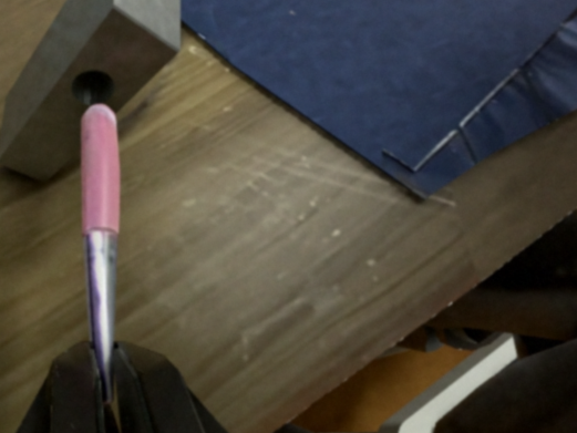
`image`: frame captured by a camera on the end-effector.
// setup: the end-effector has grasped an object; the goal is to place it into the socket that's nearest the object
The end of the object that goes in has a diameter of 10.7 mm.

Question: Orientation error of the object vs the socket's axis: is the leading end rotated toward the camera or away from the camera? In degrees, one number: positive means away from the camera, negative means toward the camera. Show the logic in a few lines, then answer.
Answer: Leading end at x=98, y=110
50 mm back along its center line: x=100, y=258
If it were straight, that would be at x=87, y=258
The difference has a component of 0.9 px toward the camera
At about 1.56 px/mm, that's 0.9 / 1.56 = 0.6 mm
Its rear end leans asin(0.6 / 50) = 1° that way, so its leading end points away from the camera
Answer: 1
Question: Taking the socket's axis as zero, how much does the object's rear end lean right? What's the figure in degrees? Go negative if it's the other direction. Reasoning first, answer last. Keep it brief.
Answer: Leading end at x=98, y=110
50 mm back along its center line: x=100, y=258
If it were straight, that would be at x=87, y=258
The difference has a component of 12.2 px right
At about 3.68 px/mm, that's 12.2 / 3.68 = 3.3 mm
Its rear end leans asin(3.3 / 50) = 4° that way, so its leading end points left
Answer: 4
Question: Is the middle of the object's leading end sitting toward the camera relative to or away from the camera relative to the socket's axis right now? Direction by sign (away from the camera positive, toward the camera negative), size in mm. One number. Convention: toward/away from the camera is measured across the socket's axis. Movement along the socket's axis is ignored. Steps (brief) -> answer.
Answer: Leading end at x=98, y=110, socket at x=92, y=88
Gap along the axis ≈ 12.7 mm
Pushed straight in, it lands at x=100, y=77
Its miss has a component of 10.9 px toward the camera
Scale that way ≈ 2.56 px/mm
Offset = 10.9 / 2.56 = 4.3 mm
Answer: -4.3
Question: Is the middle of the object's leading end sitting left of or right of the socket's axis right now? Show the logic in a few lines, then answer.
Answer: Leading end at x=98, y=110, socket at x=92, y=88
Gap along the axis ≈ 12.7 mm
Pushed straight in, it lands at x=100, y=77
Its miss has a component of 6.9 px right
Scale that way ≈ 3.11 px/mm
Offset = 6.9 / 3.11 = 2.2 mm
Answer: Right
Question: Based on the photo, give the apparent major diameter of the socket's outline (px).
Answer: 43
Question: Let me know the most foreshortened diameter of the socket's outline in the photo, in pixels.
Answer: 35
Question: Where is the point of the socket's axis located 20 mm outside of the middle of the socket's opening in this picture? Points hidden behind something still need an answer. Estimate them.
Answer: x=88, y=139
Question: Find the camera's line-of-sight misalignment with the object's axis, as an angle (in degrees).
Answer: 46
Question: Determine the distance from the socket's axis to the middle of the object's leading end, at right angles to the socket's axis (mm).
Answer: 4.8
